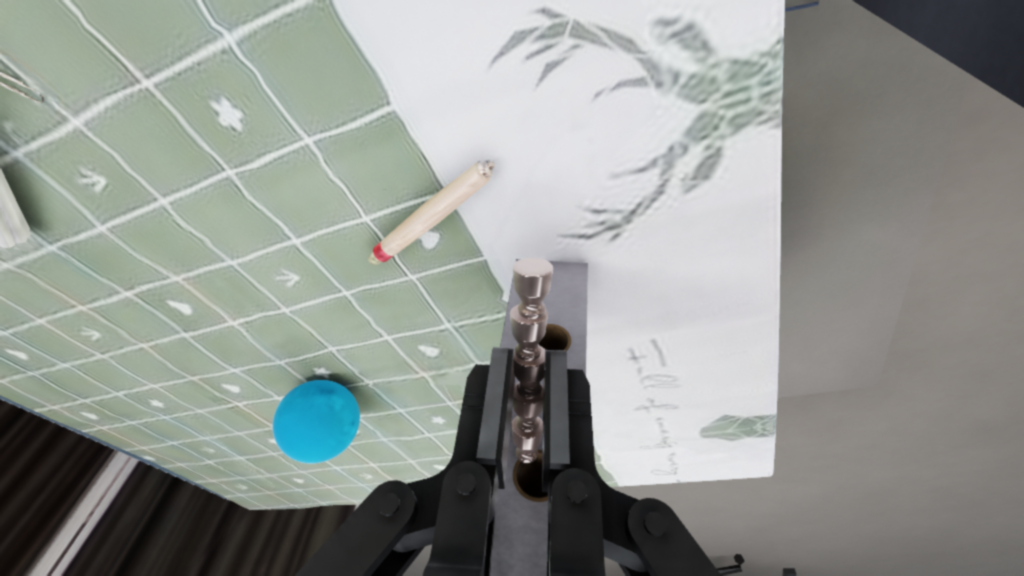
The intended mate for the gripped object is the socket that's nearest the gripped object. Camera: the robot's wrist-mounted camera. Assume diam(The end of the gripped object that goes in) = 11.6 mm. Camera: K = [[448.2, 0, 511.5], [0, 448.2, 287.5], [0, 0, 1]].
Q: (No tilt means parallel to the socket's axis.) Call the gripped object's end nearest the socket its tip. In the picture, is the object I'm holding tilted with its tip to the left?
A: Yes
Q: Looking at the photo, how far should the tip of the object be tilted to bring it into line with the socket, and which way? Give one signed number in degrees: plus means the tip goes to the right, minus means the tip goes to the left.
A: 2°
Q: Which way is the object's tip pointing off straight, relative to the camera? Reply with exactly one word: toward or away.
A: toward
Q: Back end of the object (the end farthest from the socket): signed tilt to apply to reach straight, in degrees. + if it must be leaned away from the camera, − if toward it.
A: -16°
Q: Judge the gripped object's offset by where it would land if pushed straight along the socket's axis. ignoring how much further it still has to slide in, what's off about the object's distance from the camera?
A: it's too far
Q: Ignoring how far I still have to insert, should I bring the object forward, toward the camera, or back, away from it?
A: I should bring it forward.
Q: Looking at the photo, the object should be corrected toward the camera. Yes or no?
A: Yes
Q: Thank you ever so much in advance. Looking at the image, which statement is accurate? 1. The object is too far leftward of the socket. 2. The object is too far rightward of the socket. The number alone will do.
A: 1
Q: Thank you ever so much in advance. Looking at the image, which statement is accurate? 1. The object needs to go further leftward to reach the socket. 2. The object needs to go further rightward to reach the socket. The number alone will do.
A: 2
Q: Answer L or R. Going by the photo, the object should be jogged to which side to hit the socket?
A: R
